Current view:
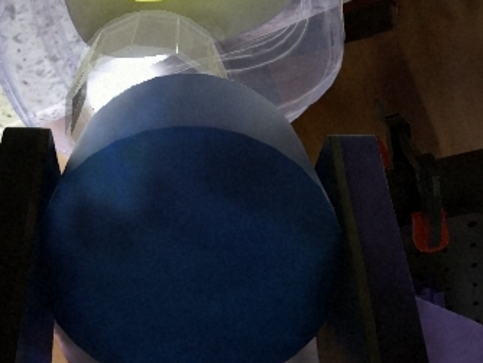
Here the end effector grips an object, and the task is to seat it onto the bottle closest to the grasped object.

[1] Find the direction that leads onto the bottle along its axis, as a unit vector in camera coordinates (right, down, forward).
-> [0.07, -0.46, 0.88]
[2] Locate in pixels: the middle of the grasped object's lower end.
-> [187, 185]
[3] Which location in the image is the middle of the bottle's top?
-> [147, 124]
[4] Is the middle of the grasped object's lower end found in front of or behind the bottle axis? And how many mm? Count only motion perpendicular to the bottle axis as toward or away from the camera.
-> 0 mm
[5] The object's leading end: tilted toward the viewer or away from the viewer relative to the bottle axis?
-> away
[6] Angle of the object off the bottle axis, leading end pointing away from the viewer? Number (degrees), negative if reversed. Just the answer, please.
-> +6
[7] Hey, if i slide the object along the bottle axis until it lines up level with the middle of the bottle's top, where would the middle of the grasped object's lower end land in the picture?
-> [187, 126]
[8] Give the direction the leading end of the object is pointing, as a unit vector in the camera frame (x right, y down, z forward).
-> [0.06, -0.36, 0.93]
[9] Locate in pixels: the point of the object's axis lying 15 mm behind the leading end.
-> [187, 229]
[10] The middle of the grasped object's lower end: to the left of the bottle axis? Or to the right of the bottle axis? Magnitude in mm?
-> 8 mm right
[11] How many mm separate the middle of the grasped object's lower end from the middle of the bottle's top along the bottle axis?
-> 23 mm
